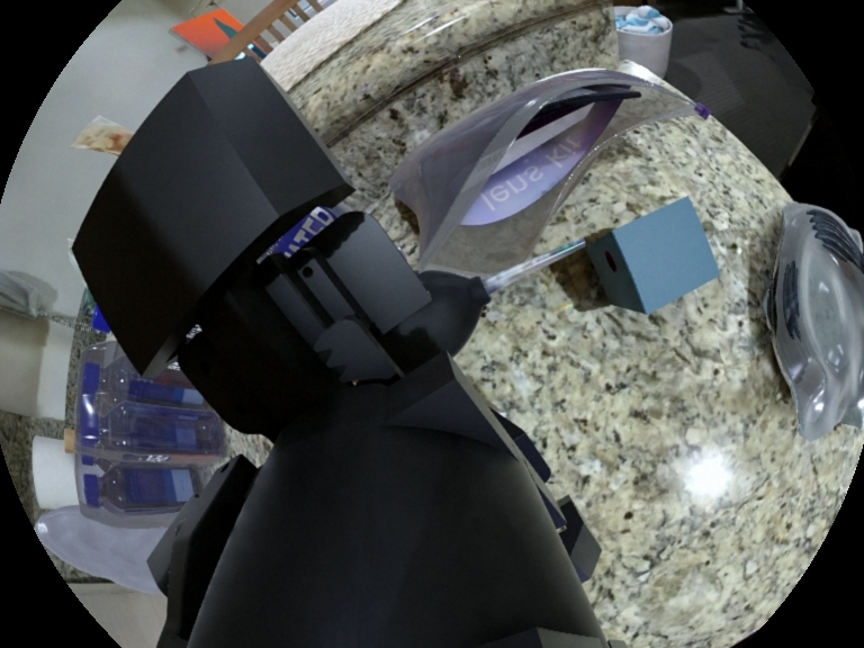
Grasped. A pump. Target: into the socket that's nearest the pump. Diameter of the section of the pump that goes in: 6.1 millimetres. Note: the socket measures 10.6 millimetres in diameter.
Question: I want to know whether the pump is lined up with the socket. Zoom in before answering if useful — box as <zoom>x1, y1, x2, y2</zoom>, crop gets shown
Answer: <zoom>510, 190, 640, 320</zoom>
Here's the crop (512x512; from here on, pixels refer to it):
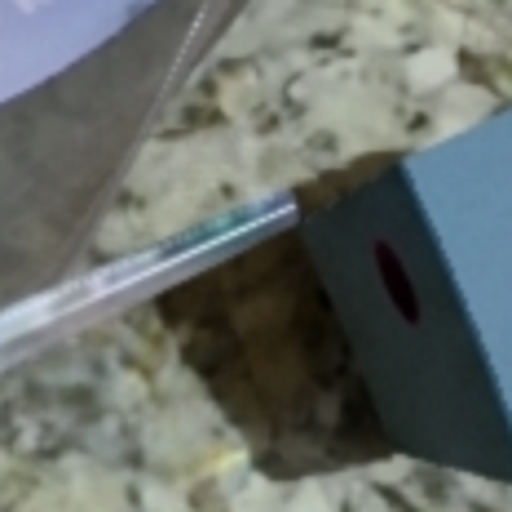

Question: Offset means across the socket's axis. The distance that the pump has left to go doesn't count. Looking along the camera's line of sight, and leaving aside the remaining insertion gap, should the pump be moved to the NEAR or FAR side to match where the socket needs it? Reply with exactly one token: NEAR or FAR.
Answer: NEAR

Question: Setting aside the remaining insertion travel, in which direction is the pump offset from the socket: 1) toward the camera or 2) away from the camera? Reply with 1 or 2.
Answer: 2

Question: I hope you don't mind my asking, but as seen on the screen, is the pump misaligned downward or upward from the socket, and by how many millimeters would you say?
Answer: Upward, 13.9 mm

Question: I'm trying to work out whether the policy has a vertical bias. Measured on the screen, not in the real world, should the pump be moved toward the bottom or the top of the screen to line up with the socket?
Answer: Bottom

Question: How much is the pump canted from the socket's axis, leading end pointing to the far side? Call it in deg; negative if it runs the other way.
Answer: 1
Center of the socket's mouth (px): (396, 282)
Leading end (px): (297, 202)
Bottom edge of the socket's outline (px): (414, 324)
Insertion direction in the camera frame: [0.86, -0.40, -0.32]
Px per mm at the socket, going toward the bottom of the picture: 8.4
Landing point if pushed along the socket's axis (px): (339, 182)
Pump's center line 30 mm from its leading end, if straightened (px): (86, 301)
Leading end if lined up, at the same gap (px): (353, 303)
